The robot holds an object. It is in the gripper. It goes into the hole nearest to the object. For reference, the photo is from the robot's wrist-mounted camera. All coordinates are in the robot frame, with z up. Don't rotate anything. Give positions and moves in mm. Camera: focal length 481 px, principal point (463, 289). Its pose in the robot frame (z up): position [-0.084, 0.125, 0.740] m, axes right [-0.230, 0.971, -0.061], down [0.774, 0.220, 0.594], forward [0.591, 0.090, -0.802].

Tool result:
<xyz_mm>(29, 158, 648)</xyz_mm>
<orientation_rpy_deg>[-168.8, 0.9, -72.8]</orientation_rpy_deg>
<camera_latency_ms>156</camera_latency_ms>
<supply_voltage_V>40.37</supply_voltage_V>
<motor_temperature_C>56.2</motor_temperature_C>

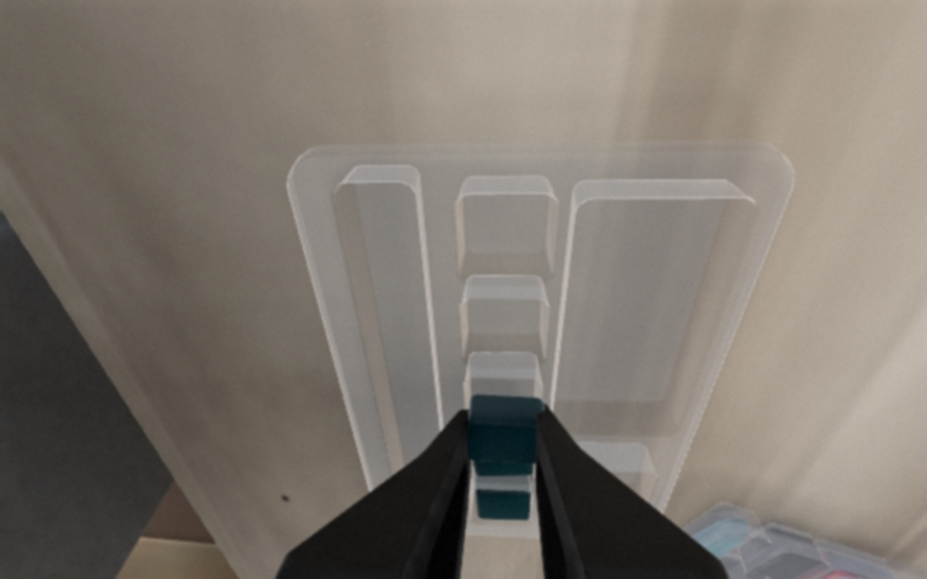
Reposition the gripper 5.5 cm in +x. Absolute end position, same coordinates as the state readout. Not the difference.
(84, 158, 648)

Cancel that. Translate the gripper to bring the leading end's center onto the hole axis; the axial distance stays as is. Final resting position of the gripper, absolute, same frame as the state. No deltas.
(27, 157, 648)
